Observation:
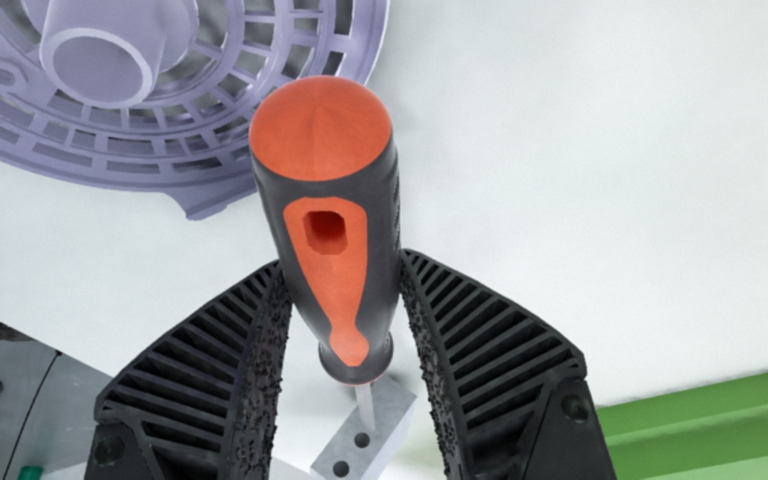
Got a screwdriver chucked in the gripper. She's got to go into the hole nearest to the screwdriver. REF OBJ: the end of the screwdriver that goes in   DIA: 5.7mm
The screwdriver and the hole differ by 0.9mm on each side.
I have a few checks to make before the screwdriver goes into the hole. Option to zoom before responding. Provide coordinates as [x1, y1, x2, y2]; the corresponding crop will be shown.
[330, 370, 430, 470]
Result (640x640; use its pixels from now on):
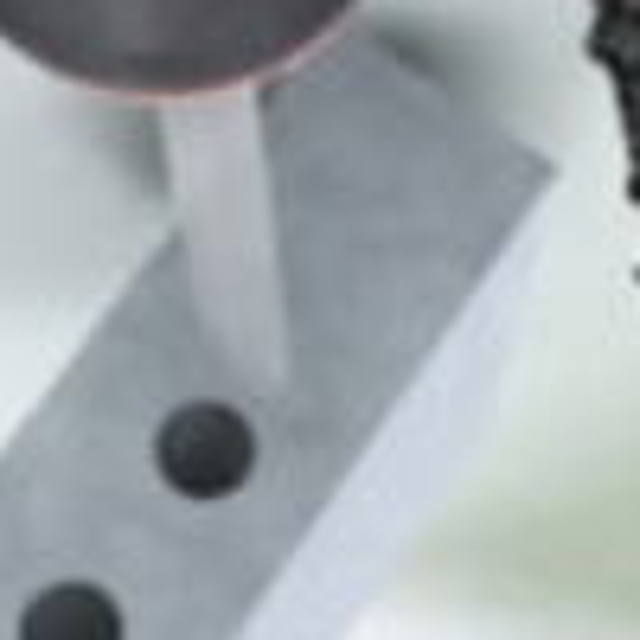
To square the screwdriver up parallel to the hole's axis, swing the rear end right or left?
Right
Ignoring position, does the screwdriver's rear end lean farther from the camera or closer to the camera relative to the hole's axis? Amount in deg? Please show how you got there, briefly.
Leading end at (254, 395)
50 mm back along its center line: (219, 173)
If it were straight, that would be at (303, 69)
The difference has a component of 109.7 px closer to the camera
At about 15.19 px/mm, that's 109.7 / 15.19 = 7.2 mm
Its rear end leans asin(7.2 / 50) = 8° that way, so its leading end points farther from the camera
=> 8° closer
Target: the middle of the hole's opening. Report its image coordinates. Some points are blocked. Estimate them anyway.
(205, 449)
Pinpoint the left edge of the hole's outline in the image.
(154, 442)
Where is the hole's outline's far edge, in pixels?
(212, 399)
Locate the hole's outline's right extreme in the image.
(256, 457)
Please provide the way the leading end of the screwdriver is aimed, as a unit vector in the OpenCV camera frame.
[0.02, 0.57, 0.82]
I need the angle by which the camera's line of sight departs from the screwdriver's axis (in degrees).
15
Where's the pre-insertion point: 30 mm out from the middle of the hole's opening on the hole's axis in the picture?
(227, 276)
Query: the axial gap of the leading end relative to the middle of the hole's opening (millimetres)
8.0
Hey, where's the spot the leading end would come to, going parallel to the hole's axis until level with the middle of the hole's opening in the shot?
(247, 438)
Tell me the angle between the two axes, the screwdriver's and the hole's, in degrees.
10
